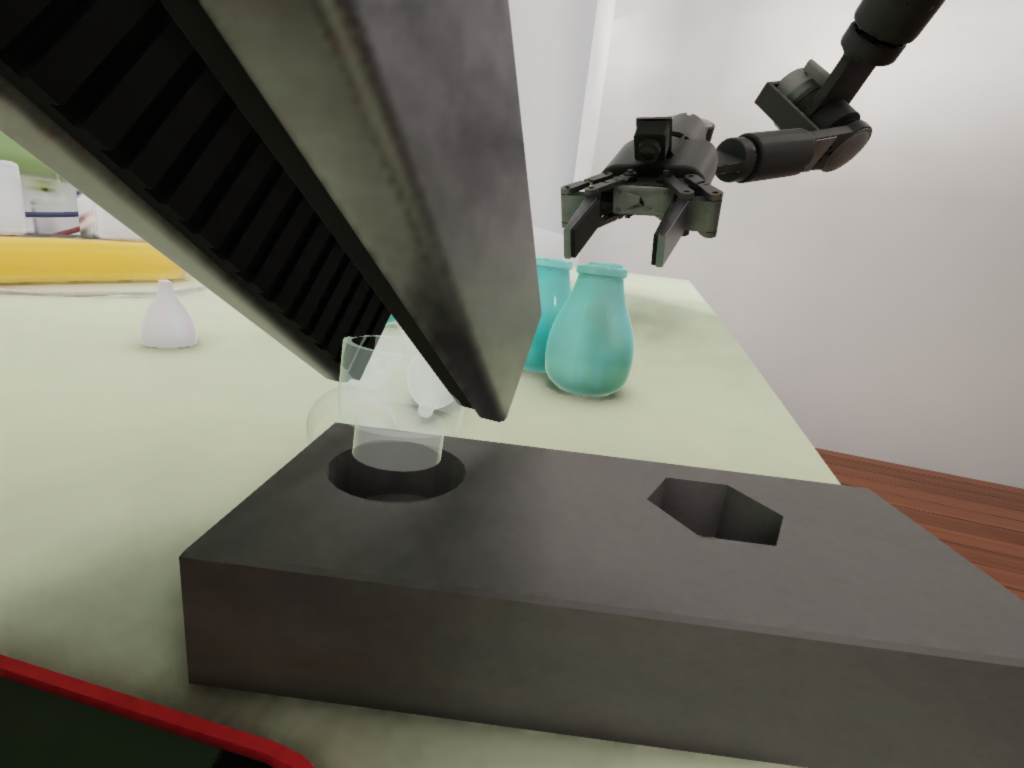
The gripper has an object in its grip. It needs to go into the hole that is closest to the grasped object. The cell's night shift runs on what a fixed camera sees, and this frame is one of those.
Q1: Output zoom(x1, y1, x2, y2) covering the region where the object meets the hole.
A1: zoom(250, 260, 530, 540)
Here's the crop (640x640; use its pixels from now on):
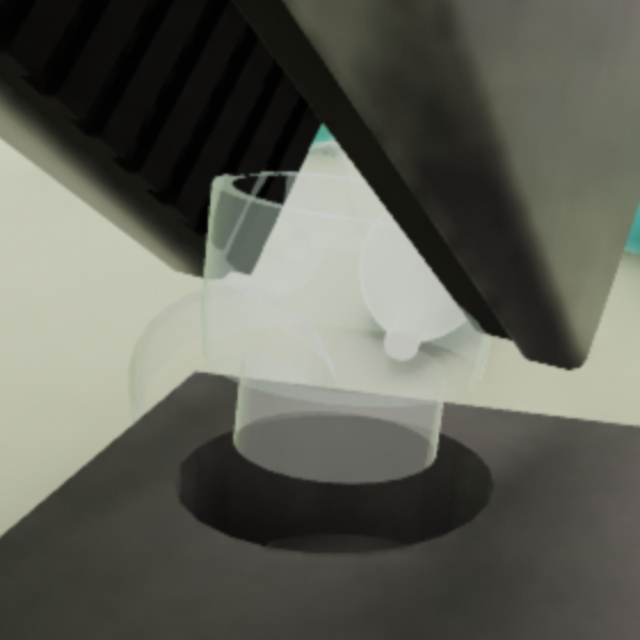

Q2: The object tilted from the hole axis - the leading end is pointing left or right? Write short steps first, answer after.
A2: Leading end at [336, 444]
10 mm back along its center line: [352, 310]
If it were straight, that would be at [343, 312]
The difference has a component of 8.4 px right
At about 14.68 px/mm, that's 8.4 / 14.68 = 0.6 mm
Its top leans asin(0.6 / 10) = 3° that way, so its leading end points left
So: Left

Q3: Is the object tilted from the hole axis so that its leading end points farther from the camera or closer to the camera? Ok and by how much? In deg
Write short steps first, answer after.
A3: Leading end at [336, 444]
10 mm back along its center line: [352, 310]
If it were straight, that would be at [343, 312]
The difference has a component of 2.8 px farther from the camera
At about 4.38 px/mm, that's 2.8 / 4.38 = 0.6 mm
Its top leans asin(0.6 / 10) = 3° that way, so its leading end points closer to the camera
So: Closer, 3°

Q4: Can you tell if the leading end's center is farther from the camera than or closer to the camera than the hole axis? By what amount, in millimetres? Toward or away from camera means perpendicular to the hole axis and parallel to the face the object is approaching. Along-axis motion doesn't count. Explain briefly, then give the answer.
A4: Leading end at [336, 444], hole at [339, 475]
Gap along the axis ≈ 2.5 mm
Pushed straight in, it lands at [335, 475]
Its miss has a component of 0.4 px closer to the camera
Scale that way ≈ 6.11 px/mm
Offset = 0.4 / 6.11 = 0.1 mm
So: Closer, 0.1 mm
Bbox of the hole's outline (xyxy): [174, 415, 494, 553]
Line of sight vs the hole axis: 64°
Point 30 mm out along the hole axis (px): [361, 56]
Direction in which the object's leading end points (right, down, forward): [-0.15, 0.97, 0.19]
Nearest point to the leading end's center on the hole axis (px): [341, 444]
